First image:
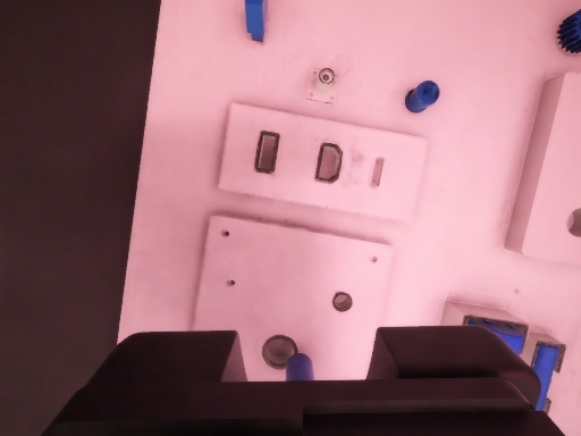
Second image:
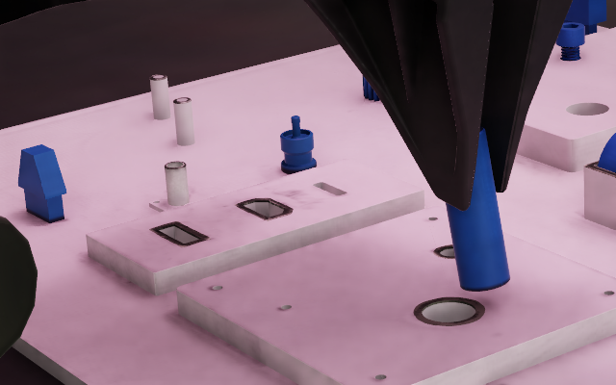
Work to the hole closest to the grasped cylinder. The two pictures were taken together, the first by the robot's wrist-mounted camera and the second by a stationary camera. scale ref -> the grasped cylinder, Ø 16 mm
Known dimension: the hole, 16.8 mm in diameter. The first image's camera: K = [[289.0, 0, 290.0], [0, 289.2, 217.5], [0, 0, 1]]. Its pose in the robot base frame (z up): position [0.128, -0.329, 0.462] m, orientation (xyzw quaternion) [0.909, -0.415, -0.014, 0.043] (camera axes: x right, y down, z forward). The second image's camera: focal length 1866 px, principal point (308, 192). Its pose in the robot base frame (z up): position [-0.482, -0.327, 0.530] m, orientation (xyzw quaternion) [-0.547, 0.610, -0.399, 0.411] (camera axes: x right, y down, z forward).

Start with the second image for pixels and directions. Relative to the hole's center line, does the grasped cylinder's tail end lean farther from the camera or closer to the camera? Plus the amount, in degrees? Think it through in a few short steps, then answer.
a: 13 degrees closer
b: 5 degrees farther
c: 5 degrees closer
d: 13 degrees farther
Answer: Leading end at (485, 283)
20 mm back along its center line: (475, 223)
If it were straight, that would be at (483, 224)
The difference has a component of 2.2 px farther from the camera
At about 1.17 px/mm, that's 2.2 / 1.17 = 1.9 mm
Its tail end leans asin(1.9 / 20) = 5° that way, so its leading end points closer to the camera
=> b
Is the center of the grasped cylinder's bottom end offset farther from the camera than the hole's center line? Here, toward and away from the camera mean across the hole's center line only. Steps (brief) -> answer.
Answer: The second image: leading end at (485, 283), hole at (448, 311)
The first image: leading end at (299, 366), hole at (280, 351)
Let g be the gap along the axis, d the offset away from the second image's camera, and s the offset to the right in the second image
s ≈ 11.8 mm
In the second image it looks 8.2 mm out along the axis: 0.91 g + 0.41 d = 8.2
In the first image it looks 7.5 mm out along the axis: 0.5 g - 0.61 d + 0.62 s = 7.5
Solving: g = 6.7 mm, d = 5.2 mm
=> Yes
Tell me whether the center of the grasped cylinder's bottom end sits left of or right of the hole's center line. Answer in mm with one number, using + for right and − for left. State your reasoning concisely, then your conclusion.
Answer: Leading end at (485, 283), hole at (448, 311)
Gap along the axis ≈ 6.7 mm
Pushed straight in, it lands at (486, 303)
Its miss has a component of 37.6 px right
Scale that way ≈ 3.2 px/mm
Offset = 37.6 / 3.2 = 11.8 mm
=> 11.8
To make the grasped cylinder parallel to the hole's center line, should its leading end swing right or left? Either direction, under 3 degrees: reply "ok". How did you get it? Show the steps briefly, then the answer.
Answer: Leading end at (485, 283)
20 mm back along its center line: (475, 223)
If it were straight, that would be at (483, 224)
The difference has a component of 8.4 px left
At about 3.23 px/mm, that's 8.4 / 3.23 = 2.6 mm
Its tail end leans asin(2.6 / 20) = 7° that way, so its leading end points right
=> Left
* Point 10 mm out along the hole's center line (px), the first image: (279, 361)
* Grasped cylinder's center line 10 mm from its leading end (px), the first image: (299, 374)
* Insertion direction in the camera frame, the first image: [-0.01, -0.09, 1.00]
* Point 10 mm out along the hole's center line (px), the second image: (447, 281)
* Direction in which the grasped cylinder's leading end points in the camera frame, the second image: [0.19, 0.95, 0.24]
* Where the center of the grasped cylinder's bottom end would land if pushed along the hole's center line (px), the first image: (299, 359)
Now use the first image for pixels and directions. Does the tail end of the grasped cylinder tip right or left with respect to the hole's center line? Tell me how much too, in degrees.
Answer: 1 degree left
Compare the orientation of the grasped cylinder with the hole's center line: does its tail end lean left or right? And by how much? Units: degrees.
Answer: 1 degree left
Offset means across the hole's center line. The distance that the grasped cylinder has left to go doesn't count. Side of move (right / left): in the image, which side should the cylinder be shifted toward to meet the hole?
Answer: Left
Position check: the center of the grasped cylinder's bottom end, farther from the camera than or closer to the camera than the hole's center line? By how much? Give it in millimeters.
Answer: 5.4 mm farther
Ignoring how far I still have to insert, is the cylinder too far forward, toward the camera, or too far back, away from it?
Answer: It's too far back.
